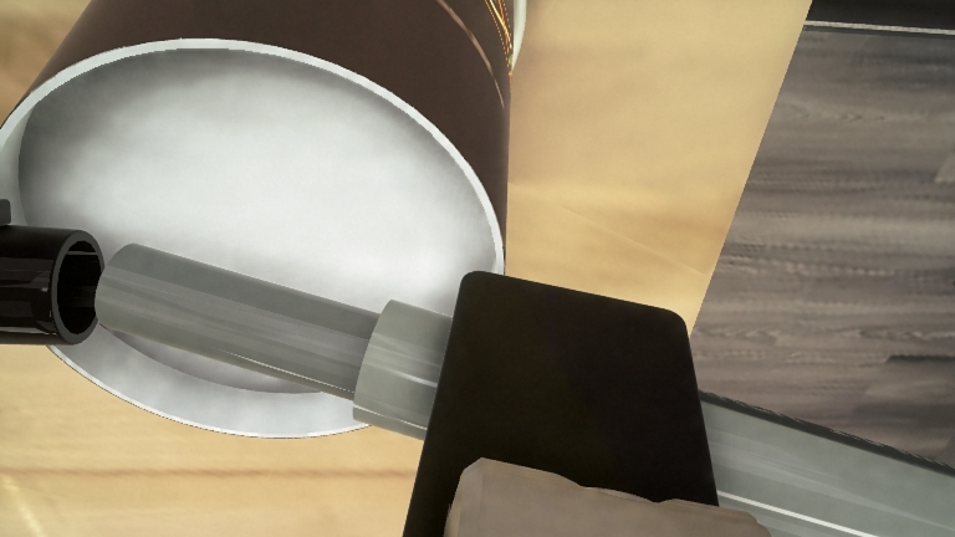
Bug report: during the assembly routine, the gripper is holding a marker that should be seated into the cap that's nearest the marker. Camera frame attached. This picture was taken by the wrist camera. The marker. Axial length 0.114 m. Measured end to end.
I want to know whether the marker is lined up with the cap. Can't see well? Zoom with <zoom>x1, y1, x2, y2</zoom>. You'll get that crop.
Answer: <zoom>0, 30, 470, 500</zoom>
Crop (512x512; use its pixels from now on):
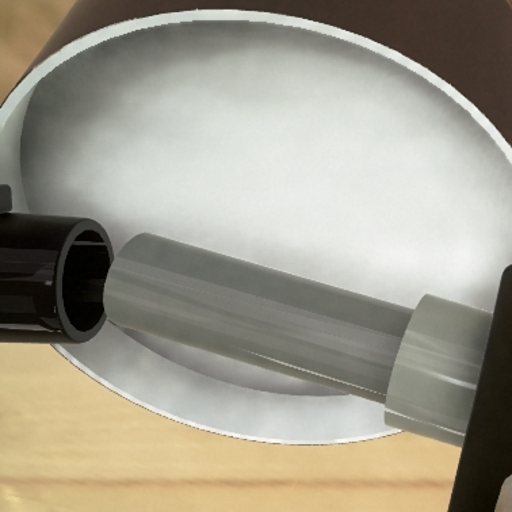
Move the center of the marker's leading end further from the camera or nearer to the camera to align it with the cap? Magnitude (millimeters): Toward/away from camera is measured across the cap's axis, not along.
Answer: Further, 6.5 mm
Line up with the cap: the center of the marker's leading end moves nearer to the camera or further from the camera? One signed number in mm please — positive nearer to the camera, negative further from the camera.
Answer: -6.5
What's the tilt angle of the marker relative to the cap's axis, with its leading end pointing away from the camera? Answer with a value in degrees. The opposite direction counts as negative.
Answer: 9
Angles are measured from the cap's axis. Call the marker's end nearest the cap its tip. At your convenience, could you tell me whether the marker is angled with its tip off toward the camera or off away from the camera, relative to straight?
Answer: Away
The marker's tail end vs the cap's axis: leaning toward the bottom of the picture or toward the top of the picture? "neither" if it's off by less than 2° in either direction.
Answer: Down
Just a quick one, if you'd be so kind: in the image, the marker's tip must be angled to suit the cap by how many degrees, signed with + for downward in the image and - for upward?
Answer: +14°
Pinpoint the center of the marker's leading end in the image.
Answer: (135, 278)
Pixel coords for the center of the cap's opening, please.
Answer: (88, 280)
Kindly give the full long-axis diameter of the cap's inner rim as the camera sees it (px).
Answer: 103 px
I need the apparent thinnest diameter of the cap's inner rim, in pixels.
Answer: 49 px
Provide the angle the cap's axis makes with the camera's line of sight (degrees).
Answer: 66°
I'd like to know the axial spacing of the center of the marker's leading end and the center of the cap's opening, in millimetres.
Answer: 7.1 mm
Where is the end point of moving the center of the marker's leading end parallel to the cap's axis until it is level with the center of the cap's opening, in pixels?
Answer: (55, 275)
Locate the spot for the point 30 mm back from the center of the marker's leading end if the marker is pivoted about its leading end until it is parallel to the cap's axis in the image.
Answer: (458, 290)
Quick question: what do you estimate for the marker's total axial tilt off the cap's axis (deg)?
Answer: 16°
